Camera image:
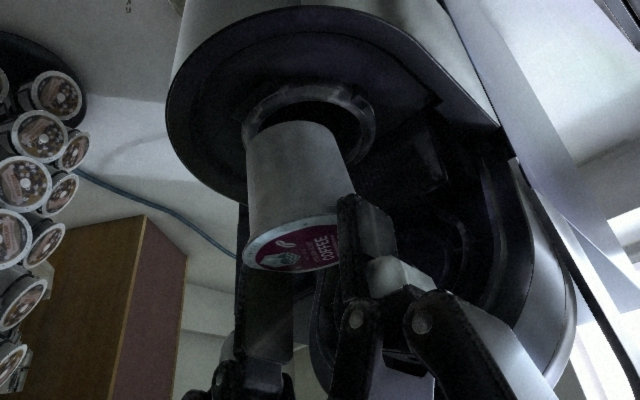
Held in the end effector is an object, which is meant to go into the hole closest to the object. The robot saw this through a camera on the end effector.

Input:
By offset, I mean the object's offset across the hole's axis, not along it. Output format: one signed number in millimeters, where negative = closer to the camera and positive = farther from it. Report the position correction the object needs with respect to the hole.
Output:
2.6
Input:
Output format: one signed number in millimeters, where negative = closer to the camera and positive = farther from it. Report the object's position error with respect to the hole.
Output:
-2.6
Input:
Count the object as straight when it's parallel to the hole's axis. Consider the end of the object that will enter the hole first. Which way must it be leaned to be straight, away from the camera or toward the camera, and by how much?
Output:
Away from the camera, 7°
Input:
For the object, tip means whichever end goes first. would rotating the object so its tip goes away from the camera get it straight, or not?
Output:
yes
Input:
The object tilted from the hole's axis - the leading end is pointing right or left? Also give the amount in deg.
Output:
7 deg left
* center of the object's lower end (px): (291, 149)
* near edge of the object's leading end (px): (288, 120)
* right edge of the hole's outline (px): (363, 139)
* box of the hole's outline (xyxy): [256, 102, 363, 176]
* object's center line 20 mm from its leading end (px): (299, 190)
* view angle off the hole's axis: 47 deg
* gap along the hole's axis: 5.3 mm
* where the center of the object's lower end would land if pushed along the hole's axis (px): (290, 140)
